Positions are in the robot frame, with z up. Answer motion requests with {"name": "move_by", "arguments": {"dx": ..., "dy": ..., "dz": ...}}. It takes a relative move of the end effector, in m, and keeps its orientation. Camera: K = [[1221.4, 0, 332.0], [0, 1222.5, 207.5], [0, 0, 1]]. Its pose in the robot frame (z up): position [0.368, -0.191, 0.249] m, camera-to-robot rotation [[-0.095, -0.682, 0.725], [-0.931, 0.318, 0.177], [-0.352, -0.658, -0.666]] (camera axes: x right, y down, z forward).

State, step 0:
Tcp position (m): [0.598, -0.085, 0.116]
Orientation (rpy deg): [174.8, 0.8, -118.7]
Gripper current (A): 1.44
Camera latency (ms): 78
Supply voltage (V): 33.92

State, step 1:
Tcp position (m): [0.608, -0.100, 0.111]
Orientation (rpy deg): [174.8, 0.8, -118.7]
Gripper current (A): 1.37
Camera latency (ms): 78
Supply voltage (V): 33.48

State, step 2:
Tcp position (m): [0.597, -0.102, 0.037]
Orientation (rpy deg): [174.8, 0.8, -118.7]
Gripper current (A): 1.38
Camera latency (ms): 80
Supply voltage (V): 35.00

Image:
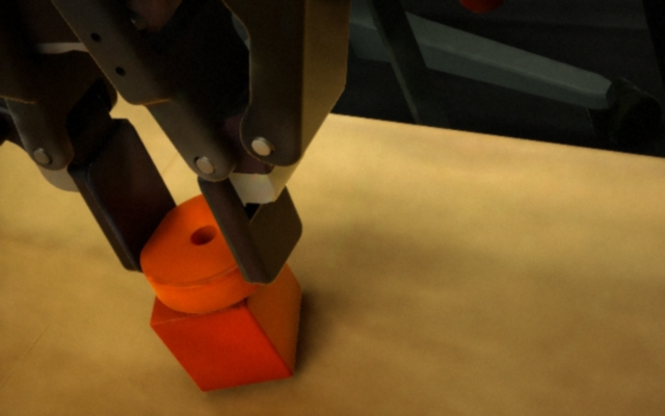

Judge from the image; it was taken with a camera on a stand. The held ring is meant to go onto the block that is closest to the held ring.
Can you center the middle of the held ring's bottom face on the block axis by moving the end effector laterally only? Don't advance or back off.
{"name": "move_by", "arguments": {"dx": 0.002, "dy": 0.005, "dz": 0.000}}
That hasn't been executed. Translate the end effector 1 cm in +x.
{"name": "move_by", "arguments": {"dx": 0.010, "dy": 0.000, "dz": 0.000}}
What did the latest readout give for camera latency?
80 ms
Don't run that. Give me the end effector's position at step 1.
[0.608, -0.100, 0.111]
